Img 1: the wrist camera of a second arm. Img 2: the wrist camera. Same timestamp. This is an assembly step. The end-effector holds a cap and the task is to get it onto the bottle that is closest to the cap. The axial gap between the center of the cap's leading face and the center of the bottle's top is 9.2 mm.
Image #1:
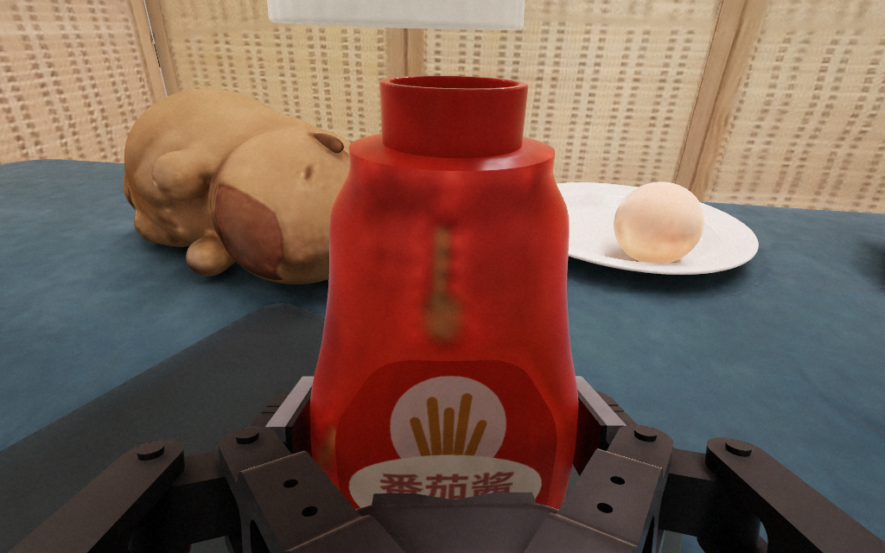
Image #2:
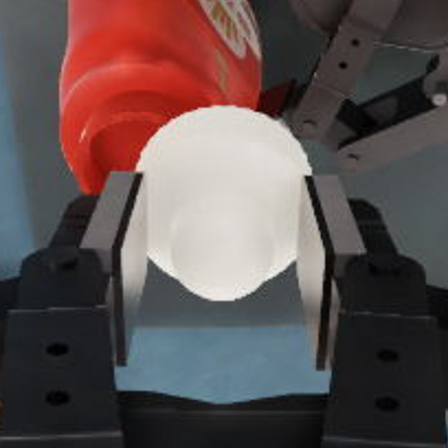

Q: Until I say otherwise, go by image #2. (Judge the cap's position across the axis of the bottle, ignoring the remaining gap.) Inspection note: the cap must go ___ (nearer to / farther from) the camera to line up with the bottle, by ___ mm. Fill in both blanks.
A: Farther from, 4 mm
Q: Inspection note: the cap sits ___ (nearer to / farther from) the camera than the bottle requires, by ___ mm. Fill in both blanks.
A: Nearer to, 4 mm
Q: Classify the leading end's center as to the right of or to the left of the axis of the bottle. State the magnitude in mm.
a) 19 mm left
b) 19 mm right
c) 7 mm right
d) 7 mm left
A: b
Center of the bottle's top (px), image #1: [453, 81]
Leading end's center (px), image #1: [399, 26]
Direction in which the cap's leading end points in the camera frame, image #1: [-0.03, 0.88, 0.48]
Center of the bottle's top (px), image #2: [139, 170]
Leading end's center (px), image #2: [223, 186]
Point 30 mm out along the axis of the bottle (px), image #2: [123, 243]
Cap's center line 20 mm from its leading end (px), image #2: [222, 236]
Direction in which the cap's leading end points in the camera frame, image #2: [0.02, -0.39, 0.92]
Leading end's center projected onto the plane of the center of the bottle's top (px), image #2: [223, 166]
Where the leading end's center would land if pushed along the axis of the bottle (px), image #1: [400, 89]
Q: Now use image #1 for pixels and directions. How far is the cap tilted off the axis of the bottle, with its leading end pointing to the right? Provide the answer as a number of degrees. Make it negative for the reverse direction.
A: 0
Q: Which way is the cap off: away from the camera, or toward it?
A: toward
